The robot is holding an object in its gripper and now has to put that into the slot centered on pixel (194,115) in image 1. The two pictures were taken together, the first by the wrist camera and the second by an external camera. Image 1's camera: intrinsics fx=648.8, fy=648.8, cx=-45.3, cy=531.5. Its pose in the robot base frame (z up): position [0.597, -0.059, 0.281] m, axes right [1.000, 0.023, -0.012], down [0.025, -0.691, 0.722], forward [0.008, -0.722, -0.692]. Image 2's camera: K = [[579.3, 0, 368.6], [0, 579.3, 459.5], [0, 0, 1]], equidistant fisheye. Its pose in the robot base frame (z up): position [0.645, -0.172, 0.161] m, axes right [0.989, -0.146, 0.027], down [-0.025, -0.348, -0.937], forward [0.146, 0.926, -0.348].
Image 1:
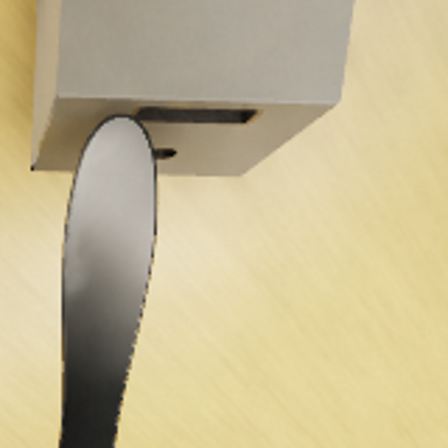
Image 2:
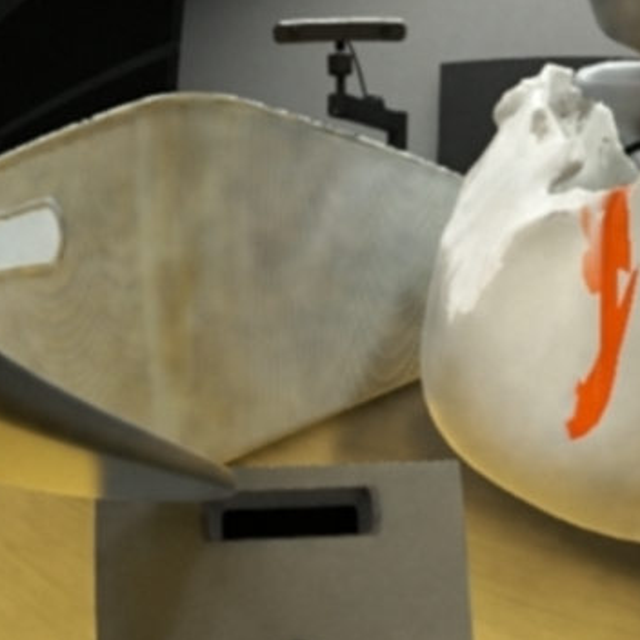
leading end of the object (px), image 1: (121, 114)
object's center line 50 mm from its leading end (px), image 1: (95, 365)
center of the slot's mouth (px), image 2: (290, 513)
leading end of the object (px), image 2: (182, 494)
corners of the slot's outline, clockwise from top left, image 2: (207, 491), (371, 486), (374, 533), (208, 540)
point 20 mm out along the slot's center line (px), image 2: (291, 488)
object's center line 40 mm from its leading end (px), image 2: (88, 467)
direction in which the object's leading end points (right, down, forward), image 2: [-0.13, 0.11, 0.99]
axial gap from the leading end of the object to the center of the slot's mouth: 1 mm
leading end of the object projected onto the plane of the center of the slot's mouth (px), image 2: (183, 495)
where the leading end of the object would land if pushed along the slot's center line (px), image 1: (122, 107)
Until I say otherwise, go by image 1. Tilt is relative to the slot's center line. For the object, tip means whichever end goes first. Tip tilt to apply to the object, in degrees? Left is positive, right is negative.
+2°
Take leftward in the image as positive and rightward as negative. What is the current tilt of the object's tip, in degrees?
-2°
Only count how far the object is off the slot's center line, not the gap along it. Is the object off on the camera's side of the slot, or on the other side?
the camera's side
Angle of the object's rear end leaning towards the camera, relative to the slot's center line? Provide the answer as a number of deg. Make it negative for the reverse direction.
-7
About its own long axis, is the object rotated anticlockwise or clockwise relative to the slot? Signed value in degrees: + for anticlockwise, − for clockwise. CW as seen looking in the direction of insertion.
-1
